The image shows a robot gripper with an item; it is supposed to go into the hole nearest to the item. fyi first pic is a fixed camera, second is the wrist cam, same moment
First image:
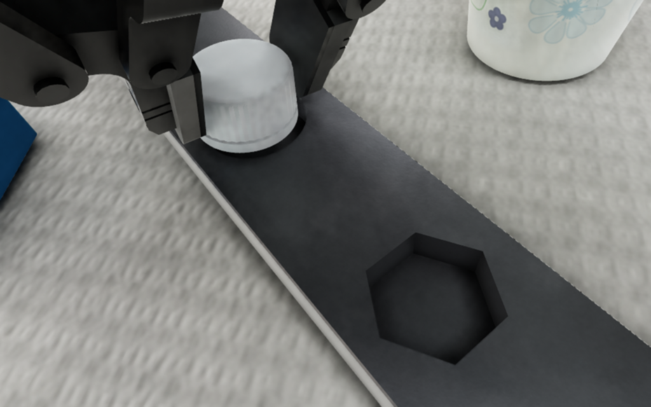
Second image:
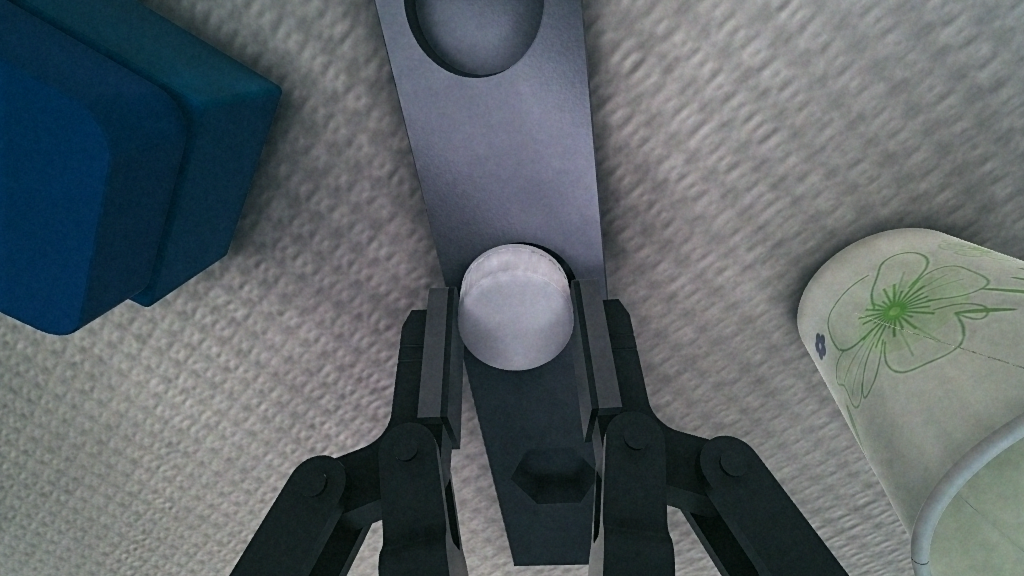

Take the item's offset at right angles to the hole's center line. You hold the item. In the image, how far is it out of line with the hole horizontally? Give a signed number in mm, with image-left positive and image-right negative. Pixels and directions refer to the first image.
+2 mm
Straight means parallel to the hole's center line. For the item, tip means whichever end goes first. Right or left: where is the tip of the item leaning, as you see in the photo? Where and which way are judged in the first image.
left
